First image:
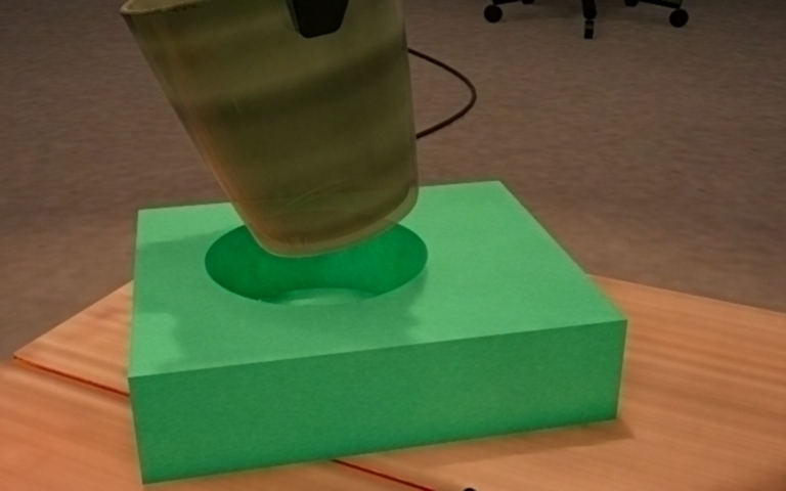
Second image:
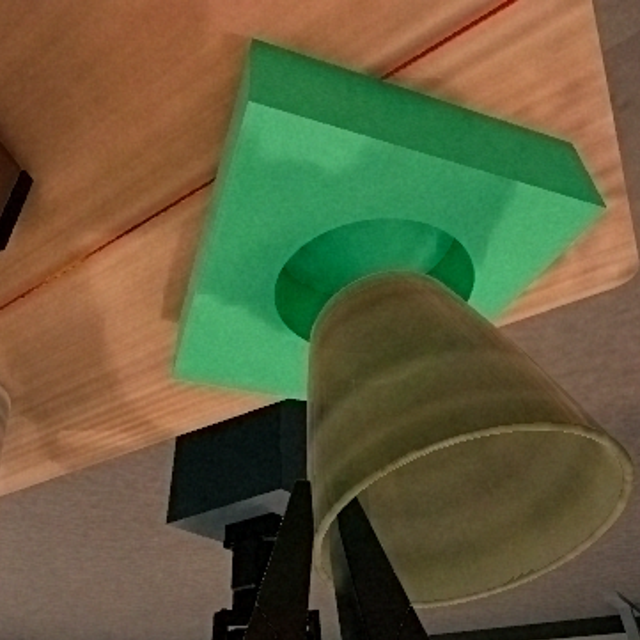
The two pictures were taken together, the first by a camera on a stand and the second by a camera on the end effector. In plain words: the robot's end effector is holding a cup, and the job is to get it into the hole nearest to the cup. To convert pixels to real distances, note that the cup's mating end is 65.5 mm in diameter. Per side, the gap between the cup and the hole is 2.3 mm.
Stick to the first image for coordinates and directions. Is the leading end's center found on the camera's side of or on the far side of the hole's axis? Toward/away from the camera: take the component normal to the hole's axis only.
Far side

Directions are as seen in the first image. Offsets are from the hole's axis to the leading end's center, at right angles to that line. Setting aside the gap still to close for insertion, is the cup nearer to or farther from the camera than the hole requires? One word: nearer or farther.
farther

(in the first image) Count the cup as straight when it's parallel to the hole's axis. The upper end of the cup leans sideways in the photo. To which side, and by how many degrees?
Left, 16°

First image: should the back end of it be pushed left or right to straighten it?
right
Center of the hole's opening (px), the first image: (317, 253)
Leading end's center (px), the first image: (339, 218)
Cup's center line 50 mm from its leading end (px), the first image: (290, 71)
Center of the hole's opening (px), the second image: (372, 295)
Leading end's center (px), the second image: (382, 331)
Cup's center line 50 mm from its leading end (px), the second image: (428, 436)
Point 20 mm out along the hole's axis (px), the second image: (378, 340)
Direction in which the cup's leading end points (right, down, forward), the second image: [-0.13, -0.65, 0.75]
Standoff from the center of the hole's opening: 8 mm
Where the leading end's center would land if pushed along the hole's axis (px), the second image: (379, 313)
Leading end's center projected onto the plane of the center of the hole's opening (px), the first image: (340, 241)

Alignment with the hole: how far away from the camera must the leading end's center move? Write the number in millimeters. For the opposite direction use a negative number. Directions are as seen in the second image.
-11

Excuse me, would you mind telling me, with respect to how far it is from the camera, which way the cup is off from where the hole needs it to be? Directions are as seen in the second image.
Too far from the camera
